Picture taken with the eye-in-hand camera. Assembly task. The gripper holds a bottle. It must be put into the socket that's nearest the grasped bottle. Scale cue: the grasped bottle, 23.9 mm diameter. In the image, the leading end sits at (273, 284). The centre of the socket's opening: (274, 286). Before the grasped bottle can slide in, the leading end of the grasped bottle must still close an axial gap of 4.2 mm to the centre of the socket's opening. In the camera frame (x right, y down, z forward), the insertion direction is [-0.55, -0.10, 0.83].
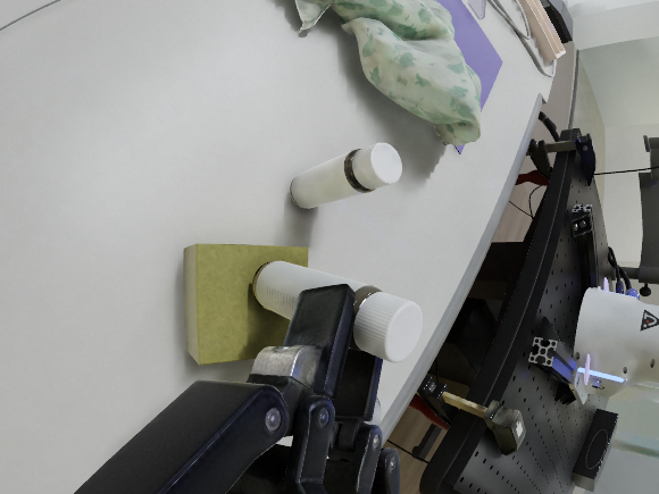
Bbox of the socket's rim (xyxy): [251, 261, 296, 310]
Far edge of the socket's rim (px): (296, 288)
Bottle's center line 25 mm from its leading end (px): (304, 295)
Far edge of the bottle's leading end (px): (292, 285)
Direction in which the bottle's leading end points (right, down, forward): [-0.66, -0.25, 0.71]
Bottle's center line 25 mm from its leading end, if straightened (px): (298, 286)
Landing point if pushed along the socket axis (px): (269, 283)
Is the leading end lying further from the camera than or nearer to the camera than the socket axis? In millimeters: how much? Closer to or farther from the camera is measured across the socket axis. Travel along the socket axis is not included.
3 mm nearer
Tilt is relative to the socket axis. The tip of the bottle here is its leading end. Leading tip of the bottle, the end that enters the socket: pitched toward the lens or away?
Toward the lens
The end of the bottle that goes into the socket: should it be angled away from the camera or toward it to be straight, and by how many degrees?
Away from the camera, 10°
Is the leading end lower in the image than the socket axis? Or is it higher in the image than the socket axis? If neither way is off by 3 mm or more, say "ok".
ok
